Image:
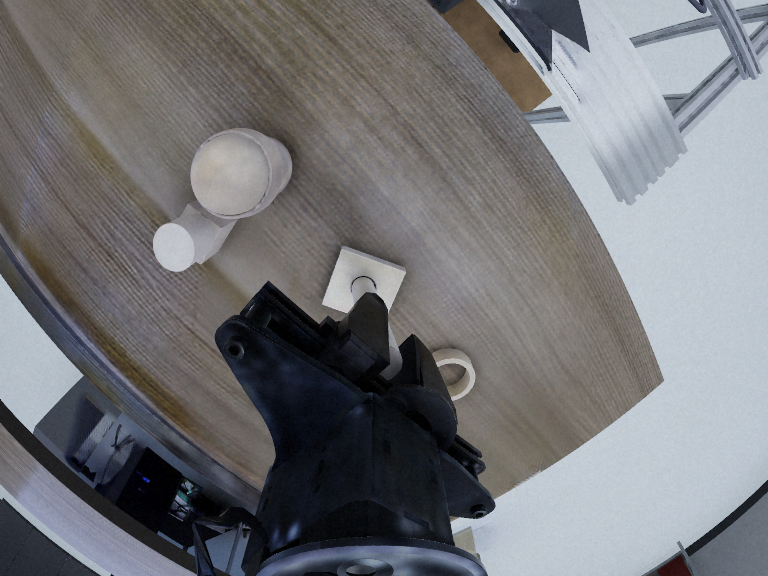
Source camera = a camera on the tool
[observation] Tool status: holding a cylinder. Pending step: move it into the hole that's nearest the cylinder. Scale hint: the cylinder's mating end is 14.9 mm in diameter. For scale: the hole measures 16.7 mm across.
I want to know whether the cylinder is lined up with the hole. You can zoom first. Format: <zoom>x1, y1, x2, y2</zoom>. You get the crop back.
<zoom>310, 230, 410, 330</zoom>
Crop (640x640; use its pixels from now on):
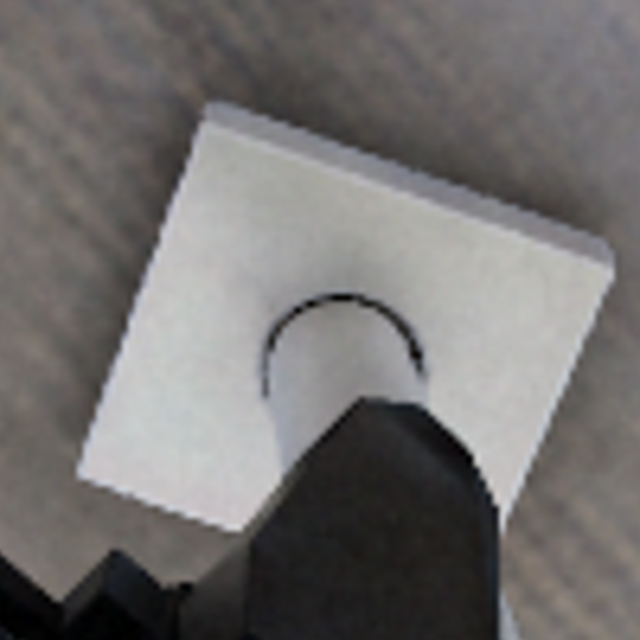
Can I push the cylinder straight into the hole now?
Not yet. Swing the cylinder's rear end 6° left and 9° farther from the camera, pivoting on its leading end. Move the cylinder 1.6 mm farther from the camera. Then guide it straight in.
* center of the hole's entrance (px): [342, 373]
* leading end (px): [339, 371]
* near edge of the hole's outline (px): [350, 296]
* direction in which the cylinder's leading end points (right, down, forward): [-0.13, -0.23, 0.96]
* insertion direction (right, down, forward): [-0.01, -0.37, 0.93]
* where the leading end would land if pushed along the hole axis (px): [340, 358]
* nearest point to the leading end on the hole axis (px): [341, 385]
